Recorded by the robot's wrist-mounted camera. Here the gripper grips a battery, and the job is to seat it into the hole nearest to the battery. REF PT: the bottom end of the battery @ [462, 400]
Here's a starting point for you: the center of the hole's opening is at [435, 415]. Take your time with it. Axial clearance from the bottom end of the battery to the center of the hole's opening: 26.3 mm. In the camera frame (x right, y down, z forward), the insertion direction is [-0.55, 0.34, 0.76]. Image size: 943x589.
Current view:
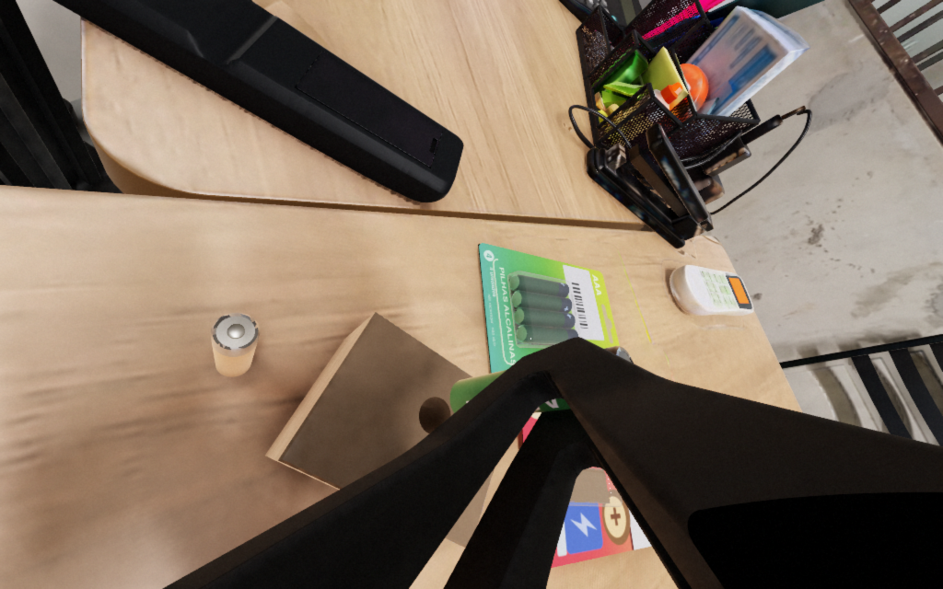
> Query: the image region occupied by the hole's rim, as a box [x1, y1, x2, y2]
[419, 397, 450, 434]
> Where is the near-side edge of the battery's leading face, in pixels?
[448, 401]
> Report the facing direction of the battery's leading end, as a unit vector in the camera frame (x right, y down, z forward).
[-0.72, 0.31, 0.62]
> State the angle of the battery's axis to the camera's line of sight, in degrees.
45
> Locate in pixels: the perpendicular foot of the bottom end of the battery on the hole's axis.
[481, 409]
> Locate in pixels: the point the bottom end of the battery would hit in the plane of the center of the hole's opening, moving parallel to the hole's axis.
[419, 407]
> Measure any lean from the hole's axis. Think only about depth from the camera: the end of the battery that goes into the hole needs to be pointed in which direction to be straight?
Away from the camera
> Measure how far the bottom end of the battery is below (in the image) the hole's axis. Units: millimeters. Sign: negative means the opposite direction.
-3.1
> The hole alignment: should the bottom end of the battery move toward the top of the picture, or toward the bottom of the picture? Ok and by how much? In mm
3.1 mm down
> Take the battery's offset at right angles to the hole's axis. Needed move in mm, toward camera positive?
-5.4 mm
